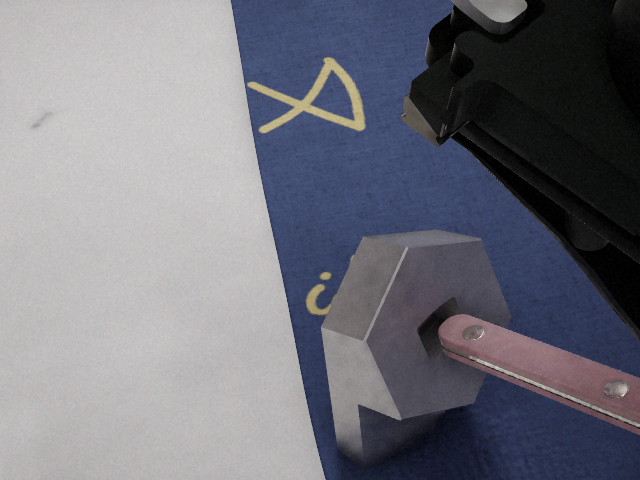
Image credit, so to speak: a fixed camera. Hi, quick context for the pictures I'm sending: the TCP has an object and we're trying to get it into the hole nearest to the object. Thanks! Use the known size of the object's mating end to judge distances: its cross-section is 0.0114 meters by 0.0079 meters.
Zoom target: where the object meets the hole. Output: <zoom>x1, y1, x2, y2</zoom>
<zoom>390, 250, 570, 430</zoom>
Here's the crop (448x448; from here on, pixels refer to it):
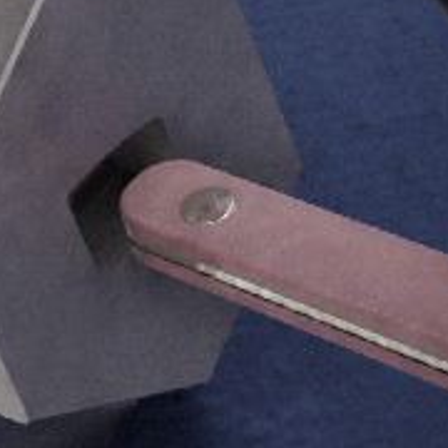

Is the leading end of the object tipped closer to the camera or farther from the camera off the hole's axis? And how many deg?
Closer, 6°

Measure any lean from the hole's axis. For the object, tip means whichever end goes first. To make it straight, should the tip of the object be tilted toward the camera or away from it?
The tip should be tilted 6° away from the camera.

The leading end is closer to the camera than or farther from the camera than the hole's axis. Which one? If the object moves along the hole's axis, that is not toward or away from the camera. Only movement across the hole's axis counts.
Farther

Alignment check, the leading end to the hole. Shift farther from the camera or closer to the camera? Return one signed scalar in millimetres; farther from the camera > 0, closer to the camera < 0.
-0.7
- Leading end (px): (139, 201)
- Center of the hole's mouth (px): (130, 195)
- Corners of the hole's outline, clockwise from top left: (63, 193), (158, 109), (194, 197), (102, 281)
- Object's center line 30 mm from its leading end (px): (347, 282)
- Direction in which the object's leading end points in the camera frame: [-0.66, -0.23, 0.72]
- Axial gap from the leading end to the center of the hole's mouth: 1.0 mm
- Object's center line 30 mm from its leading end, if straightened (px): (335, 259)
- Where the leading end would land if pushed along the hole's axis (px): (133, 199)
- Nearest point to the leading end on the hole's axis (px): (136, 197)
